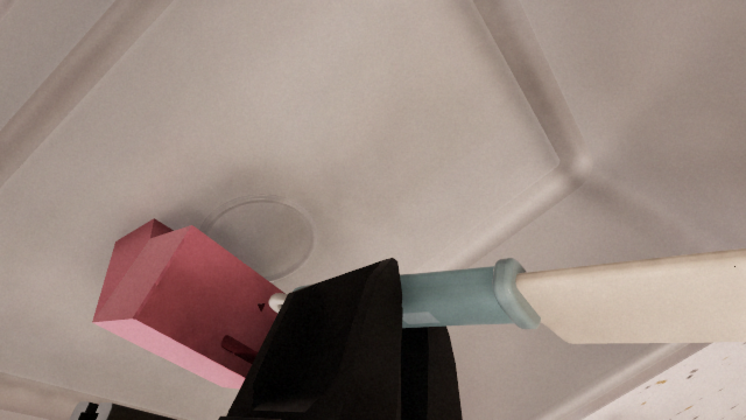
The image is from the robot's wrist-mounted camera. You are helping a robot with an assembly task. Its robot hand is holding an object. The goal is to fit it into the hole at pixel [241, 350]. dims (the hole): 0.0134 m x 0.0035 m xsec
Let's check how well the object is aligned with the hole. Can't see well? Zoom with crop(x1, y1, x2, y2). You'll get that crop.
crop(170, 220, 330, 380)
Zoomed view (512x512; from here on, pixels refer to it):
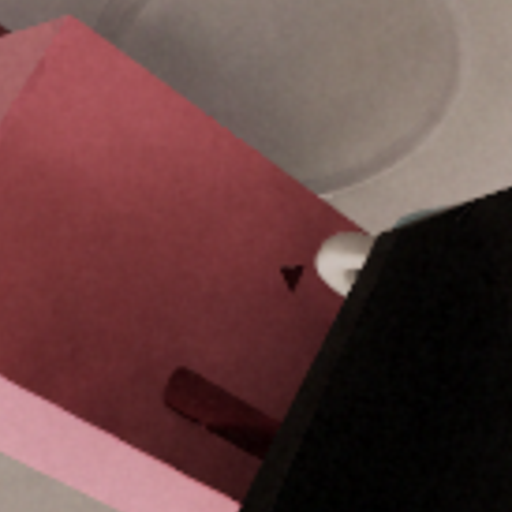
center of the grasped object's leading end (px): (340, 280)
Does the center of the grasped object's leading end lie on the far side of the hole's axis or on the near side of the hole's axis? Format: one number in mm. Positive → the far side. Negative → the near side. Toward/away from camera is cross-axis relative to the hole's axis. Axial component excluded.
8.3
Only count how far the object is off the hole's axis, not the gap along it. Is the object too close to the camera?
No.
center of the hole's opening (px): (227, 416)
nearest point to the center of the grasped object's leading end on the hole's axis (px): (258, 416)
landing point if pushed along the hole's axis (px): (310, 283)
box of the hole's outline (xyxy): [162, 368, 288, 462]
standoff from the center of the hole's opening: 4.2 mm
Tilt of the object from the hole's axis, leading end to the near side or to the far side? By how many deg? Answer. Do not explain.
far side, 1°
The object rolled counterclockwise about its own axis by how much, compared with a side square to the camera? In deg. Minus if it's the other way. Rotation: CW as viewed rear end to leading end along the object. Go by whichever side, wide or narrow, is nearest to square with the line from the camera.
-31
